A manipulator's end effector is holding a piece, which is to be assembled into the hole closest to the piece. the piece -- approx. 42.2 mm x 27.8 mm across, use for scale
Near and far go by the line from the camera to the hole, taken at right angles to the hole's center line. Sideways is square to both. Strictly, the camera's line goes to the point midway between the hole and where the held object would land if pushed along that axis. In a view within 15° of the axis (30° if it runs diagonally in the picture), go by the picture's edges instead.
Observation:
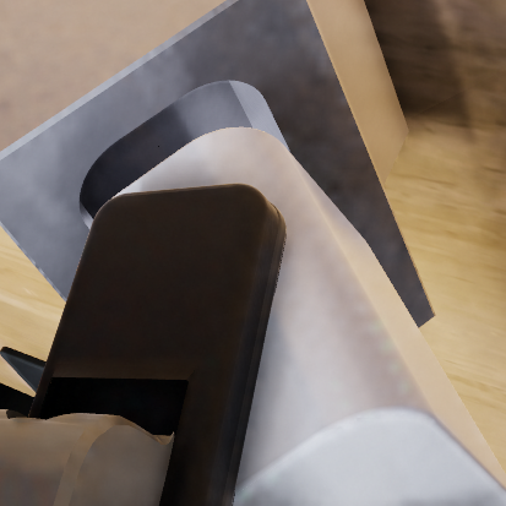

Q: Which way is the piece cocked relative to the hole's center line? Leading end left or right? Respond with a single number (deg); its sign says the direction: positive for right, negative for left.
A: 10

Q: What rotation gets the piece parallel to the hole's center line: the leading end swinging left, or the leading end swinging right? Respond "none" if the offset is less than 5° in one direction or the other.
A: Left

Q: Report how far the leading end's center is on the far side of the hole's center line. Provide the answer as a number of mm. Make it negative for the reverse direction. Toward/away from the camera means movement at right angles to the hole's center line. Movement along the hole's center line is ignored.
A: -4

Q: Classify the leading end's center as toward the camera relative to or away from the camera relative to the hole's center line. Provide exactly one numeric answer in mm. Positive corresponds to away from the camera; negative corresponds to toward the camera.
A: -4

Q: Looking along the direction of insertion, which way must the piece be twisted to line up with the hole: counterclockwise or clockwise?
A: clockwise

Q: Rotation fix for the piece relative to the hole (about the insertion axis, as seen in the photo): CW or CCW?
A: CW

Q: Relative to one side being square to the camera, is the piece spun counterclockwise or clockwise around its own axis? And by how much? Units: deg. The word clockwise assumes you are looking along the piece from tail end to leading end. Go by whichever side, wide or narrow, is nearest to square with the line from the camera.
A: 15° counterclockwise

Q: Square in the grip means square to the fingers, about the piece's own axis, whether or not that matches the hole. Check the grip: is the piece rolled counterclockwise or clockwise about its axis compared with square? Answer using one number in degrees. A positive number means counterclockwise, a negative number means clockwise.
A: 1

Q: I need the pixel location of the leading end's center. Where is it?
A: (238, 251)

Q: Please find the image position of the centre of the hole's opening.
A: (209, 214)

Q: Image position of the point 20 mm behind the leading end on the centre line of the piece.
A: (293, 372)

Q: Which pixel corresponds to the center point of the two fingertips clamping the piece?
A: (289, 292)

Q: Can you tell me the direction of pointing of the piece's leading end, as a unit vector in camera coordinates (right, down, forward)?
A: [-0.30, -0.54, 0.79]

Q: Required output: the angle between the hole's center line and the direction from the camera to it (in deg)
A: 49

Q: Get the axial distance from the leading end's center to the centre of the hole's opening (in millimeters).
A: 11

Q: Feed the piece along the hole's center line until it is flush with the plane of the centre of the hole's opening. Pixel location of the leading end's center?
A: (200, 200)
